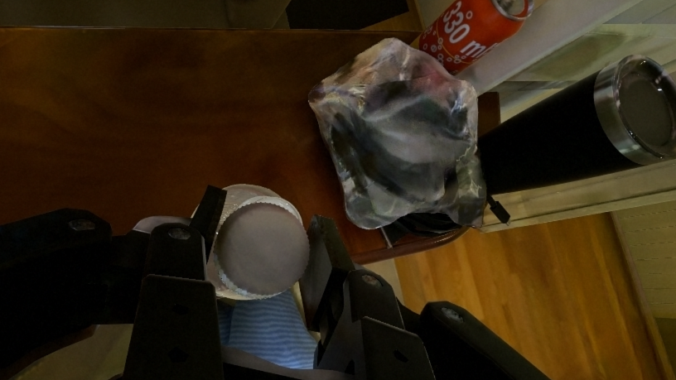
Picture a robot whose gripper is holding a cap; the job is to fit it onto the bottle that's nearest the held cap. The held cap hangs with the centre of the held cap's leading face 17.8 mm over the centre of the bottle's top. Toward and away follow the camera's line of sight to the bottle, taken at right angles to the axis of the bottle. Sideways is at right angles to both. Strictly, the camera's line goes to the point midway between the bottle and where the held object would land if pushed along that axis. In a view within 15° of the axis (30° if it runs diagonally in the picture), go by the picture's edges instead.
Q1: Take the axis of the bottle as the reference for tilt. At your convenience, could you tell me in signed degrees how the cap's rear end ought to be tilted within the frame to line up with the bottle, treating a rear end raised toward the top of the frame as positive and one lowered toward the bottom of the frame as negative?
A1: -7°
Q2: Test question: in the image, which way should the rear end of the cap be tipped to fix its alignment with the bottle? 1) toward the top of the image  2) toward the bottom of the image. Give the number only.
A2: 2
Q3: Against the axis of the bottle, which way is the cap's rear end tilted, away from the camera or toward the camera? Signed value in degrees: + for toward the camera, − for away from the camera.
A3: 3
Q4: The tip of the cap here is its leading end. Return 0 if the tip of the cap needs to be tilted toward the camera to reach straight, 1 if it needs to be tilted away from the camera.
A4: 0
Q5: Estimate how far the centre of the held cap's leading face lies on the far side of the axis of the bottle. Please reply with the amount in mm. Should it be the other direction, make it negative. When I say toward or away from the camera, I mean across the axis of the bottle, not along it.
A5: -16.1
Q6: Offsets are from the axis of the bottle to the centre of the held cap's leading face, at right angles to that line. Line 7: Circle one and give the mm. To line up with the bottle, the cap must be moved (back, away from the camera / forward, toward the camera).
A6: Back, away from the camera, 16.1 mm
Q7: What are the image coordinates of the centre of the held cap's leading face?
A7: [257, 254]
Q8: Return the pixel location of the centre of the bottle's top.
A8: [274, 226]
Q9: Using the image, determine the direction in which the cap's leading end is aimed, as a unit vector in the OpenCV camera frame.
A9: [-0.19, 0.28, 0.94]
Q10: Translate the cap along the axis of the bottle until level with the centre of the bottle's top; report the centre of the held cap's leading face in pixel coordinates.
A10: [246, 258]
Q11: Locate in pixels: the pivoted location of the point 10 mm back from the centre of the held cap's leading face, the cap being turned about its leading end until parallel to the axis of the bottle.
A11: [265, 252]
